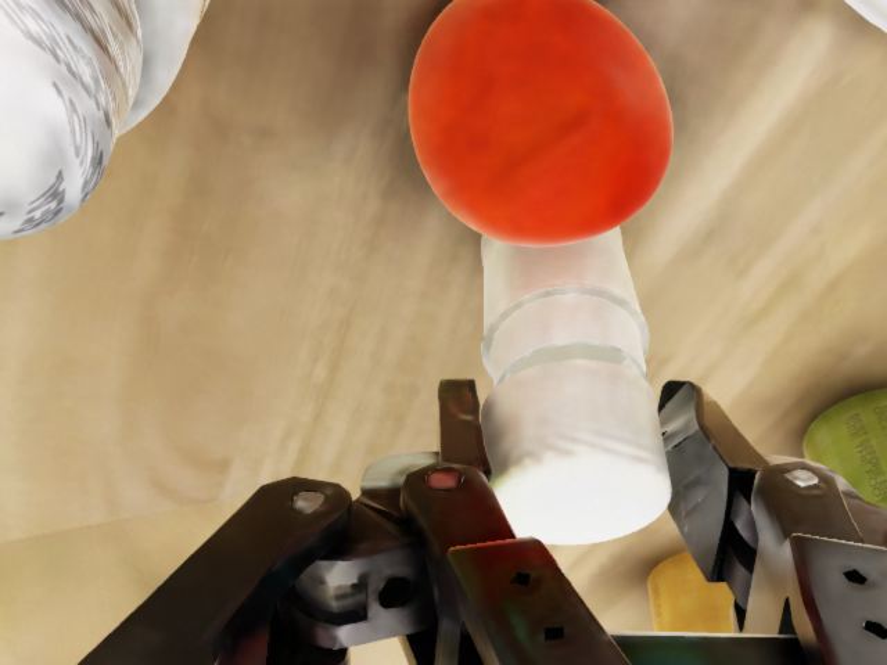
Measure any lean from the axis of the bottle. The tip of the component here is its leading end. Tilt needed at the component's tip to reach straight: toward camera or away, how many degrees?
Away, 6.3°

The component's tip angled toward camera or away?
toward

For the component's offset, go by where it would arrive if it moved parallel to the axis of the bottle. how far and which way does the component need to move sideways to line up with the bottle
1.1 mm right

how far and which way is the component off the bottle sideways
1.1 mm left

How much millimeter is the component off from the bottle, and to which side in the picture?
1.1 mm to the left
